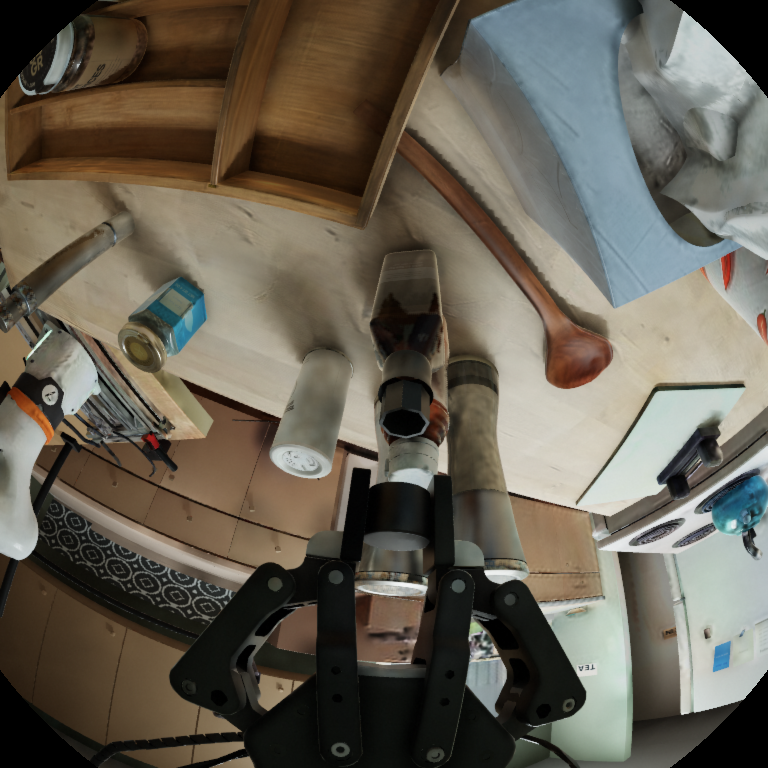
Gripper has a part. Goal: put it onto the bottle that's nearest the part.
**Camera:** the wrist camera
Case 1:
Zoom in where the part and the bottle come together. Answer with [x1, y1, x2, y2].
[320, 360, 540, 580]
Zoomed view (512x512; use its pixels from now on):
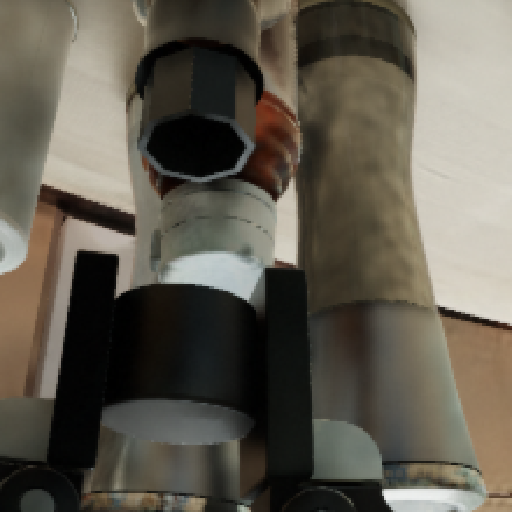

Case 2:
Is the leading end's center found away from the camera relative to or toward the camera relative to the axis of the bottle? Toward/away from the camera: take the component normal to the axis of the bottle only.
away

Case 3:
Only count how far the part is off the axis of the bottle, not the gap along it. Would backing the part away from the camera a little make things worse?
Yes

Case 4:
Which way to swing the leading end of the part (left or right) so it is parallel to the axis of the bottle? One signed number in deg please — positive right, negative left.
0

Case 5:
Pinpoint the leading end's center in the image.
(183,316)

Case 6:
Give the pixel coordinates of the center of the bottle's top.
(195,147)

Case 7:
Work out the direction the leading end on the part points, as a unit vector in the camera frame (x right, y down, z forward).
[0.09, -0.72, 0.69]

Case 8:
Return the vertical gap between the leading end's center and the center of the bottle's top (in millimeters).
28

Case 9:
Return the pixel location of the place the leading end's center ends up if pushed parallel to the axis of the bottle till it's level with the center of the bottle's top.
(193,185)

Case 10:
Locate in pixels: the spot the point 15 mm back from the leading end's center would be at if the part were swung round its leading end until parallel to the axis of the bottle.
(177,395)

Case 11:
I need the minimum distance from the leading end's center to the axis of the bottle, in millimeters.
12
